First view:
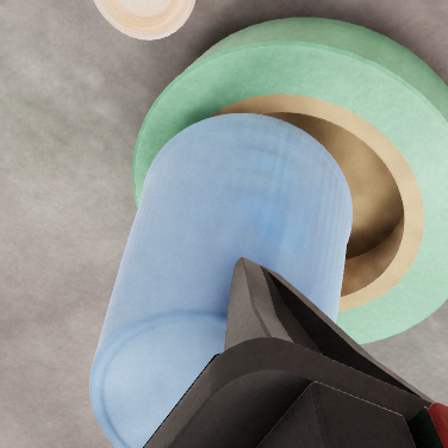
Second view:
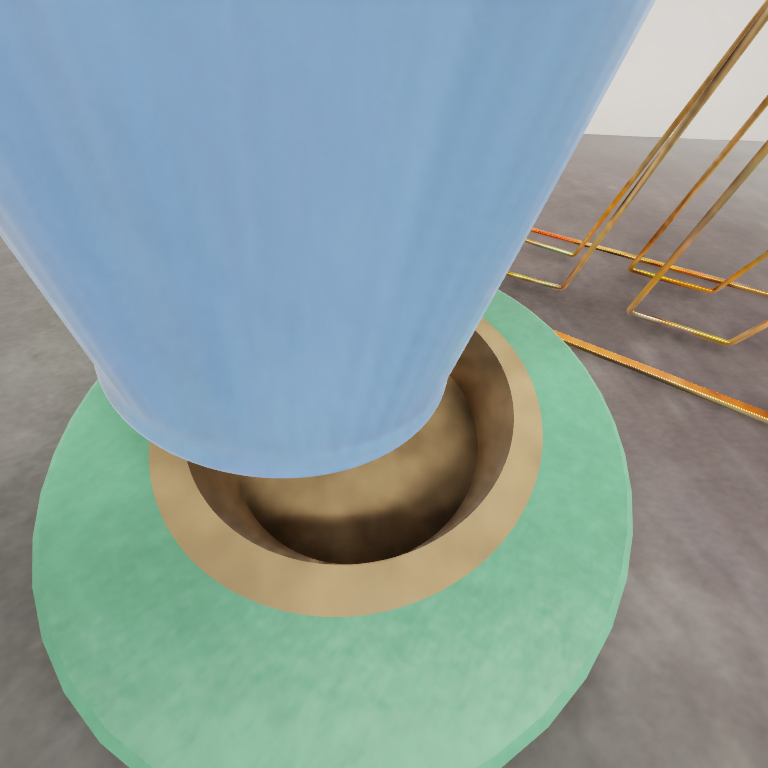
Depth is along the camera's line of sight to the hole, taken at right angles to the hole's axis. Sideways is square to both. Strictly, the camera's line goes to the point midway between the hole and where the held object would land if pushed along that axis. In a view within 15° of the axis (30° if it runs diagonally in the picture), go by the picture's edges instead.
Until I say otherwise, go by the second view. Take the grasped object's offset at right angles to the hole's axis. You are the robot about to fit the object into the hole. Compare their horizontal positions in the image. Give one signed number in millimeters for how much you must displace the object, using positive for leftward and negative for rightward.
-10.8 mm
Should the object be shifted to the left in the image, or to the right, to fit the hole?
It should be shifted to the right.
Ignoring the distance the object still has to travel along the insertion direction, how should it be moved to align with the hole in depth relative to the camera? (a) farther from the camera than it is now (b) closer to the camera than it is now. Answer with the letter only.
b
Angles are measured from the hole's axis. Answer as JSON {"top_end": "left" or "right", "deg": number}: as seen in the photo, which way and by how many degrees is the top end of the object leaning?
{"top_end": "right", "deg": 13}
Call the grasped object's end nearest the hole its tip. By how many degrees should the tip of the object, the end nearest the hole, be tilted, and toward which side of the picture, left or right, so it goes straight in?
13° to the right
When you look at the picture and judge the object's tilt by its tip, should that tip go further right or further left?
The tip should go further right.
